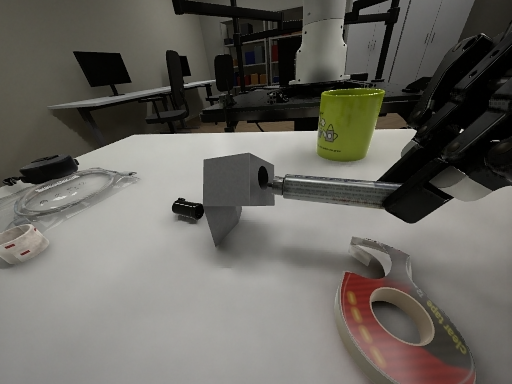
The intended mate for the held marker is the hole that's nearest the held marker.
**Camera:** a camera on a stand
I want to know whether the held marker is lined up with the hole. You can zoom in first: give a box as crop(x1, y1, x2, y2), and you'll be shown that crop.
crop(240, 130, 360, 250)
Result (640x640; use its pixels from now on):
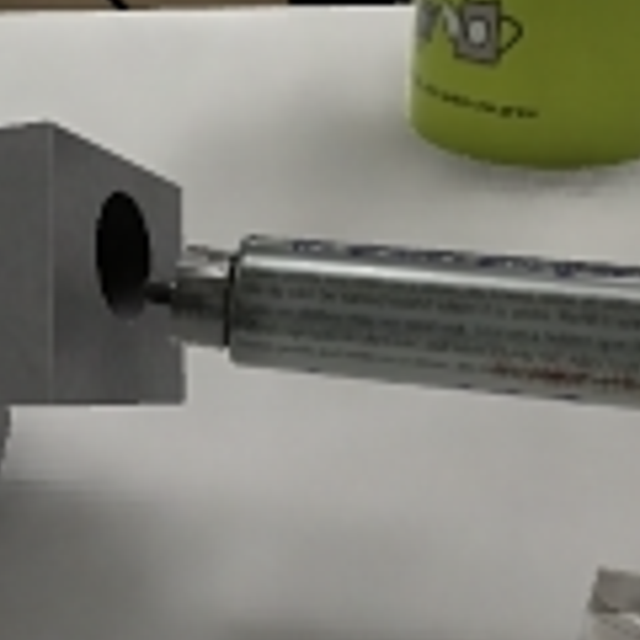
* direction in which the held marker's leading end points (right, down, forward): [-0.97, -0.10, 0.22]
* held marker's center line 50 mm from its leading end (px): (512, 323)
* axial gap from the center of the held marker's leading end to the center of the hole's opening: 3.1 mm
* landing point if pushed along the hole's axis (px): (122, 289)
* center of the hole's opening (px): (125, 256)
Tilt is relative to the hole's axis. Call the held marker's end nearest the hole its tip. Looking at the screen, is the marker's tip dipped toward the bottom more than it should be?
No
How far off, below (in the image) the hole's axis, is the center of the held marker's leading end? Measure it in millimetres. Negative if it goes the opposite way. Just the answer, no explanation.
+4.8
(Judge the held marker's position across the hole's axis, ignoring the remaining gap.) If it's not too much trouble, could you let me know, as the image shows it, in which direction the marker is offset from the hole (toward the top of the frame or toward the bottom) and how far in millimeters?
Toward the bottom of the frame, 4.8 mm
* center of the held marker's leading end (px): (141, 288)
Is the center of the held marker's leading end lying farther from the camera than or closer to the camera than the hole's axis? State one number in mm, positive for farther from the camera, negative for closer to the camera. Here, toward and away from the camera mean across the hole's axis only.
-1.7
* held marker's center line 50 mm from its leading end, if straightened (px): (520, 266)
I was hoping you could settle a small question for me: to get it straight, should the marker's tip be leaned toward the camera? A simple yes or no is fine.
No
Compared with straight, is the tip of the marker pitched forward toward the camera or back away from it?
The tip is pitched forward toward the camera.
